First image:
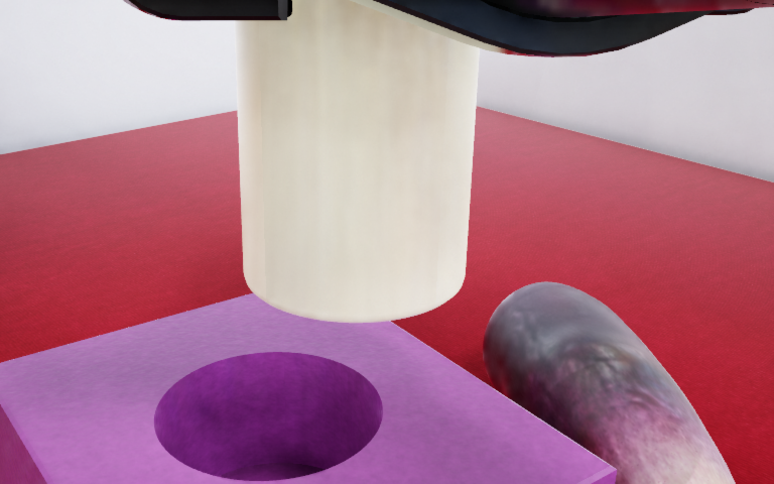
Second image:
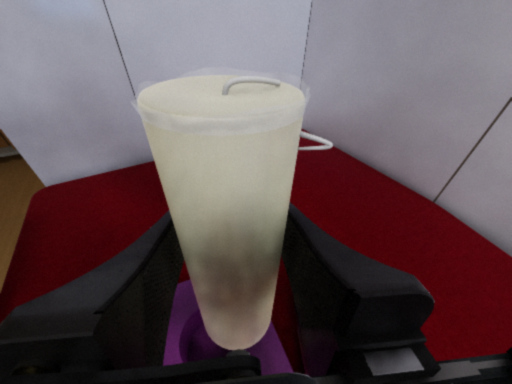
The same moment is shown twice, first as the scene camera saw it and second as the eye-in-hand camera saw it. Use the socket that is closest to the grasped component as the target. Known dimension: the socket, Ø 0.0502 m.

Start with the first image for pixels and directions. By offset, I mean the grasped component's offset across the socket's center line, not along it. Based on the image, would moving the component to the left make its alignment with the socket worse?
No

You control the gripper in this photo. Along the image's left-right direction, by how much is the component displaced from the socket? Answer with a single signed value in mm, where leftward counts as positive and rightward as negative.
-19.0 mm

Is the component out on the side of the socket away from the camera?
Yes
